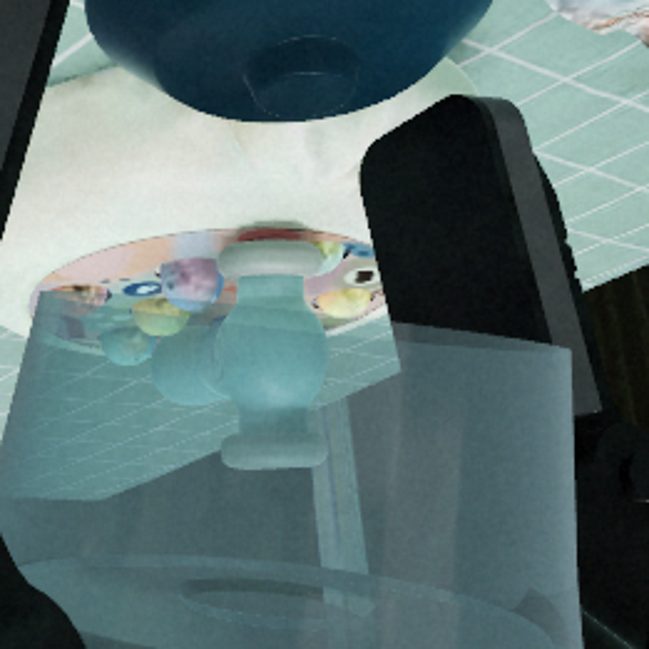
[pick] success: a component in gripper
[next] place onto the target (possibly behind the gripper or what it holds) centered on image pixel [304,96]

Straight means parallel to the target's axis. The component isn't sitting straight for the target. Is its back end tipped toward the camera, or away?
Away

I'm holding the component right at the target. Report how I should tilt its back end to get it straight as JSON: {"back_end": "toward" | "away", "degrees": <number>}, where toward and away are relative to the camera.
{"back_end": "toward", "degrees": 15}

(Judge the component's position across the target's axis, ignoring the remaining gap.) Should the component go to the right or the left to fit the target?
It should go to the right.

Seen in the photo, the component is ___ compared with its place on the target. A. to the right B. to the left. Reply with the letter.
B

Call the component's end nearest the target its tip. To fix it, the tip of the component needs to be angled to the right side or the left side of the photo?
It needs to be angled to the left side.

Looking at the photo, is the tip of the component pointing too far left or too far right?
It's pointing too far right.

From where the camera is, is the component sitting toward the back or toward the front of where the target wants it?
front

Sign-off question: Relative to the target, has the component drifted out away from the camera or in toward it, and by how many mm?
In toward the camera, 3.5 mm
